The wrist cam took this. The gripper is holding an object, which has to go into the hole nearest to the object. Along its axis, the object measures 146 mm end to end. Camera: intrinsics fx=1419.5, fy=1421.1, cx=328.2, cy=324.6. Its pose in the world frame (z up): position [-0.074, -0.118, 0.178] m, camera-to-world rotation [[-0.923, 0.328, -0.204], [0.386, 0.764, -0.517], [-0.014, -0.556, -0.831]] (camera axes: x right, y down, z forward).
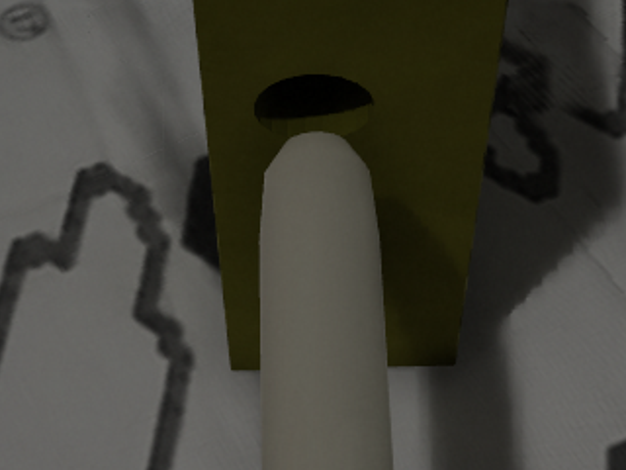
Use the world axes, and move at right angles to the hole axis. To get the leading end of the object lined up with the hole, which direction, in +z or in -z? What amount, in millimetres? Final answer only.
-z, 3.2 mm

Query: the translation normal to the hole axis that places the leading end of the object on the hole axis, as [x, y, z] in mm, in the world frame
[0.0, 0.0, -3.2]

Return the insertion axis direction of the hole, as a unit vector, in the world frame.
[-0.36, -0.93, 0.00]

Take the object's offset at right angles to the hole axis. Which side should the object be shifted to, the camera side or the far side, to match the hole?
The far side, 3.2 mm.

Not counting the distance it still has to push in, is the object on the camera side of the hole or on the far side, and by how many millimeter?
On the camera side, 3.2 mm.

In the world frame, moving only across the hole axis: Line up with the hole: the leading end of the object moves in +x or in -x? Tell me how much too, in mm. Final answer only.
0.0 mm

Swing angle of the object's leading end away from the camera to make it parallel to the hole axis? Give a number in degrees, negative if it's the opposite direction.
-1

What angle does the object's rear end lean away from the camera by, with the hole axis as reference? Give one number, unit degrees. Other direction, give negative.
-1
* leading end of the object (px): (316, 147)
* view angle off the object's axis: 48 degrees
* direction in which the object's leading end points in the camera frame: [-0.03, -0.82, 0.57]
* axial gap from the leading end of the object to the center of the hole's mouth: 8.6 mm
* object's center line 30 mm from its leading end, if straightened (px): (324, 386)
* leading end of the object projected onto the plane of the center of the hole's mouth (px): (314, 88)
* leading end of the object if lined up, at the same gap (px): (316, 166)
